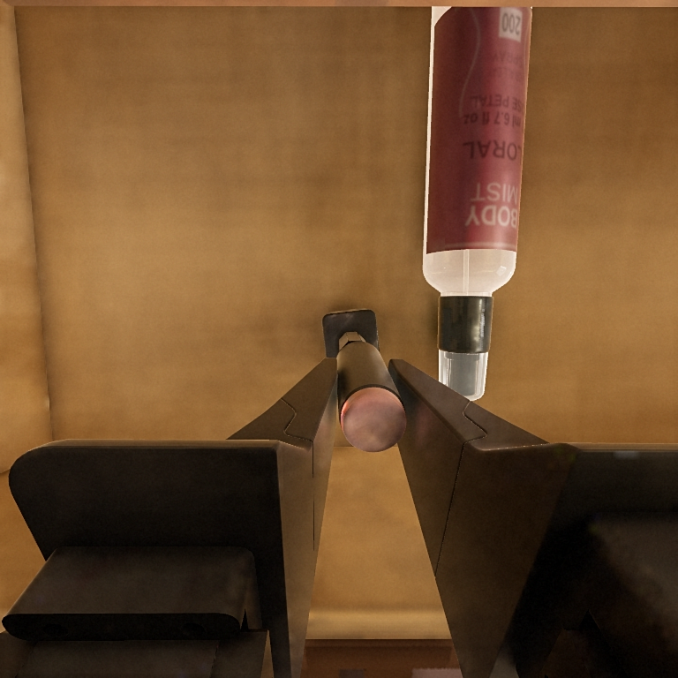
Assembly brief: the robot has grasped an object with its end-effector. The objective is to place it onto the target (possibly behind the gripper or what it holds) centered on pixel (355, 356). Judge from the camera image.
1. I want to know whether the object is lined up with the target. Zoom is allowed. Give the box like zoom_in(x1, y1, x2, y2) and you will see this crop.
zoom_in(310, 310, 410, 410)
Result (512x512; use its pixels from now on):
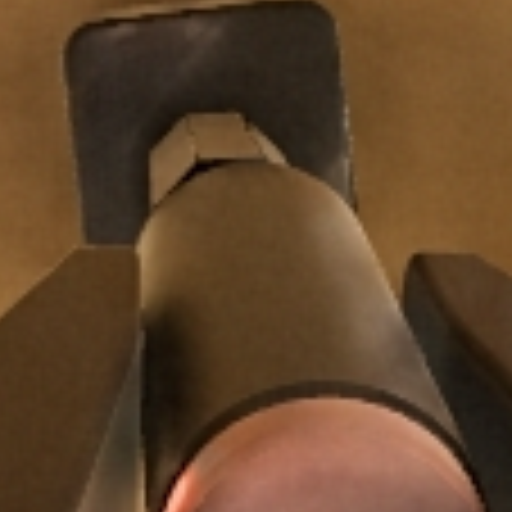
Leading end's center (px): [252, 279]
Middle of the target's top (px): [234, 239]
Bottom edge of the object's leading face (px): [250, 392]
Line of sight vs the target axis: 9°
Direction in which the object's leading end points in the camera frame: [-0.02, -0.22, 0.97]
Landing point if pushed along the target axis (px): [248, 267]
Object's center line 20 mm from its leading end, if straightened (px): [272, 338]
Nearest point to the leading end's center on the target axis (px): [238, 250]

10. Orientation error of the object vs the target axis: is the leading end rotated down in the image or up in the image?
Up

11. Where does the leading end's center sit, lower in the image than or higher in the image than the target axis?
Lower

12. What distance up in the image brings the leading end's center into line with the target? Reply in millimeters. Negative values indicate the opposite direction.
+2.1

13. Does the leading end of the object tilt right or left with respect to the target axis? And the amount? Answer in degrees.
Left, 1°
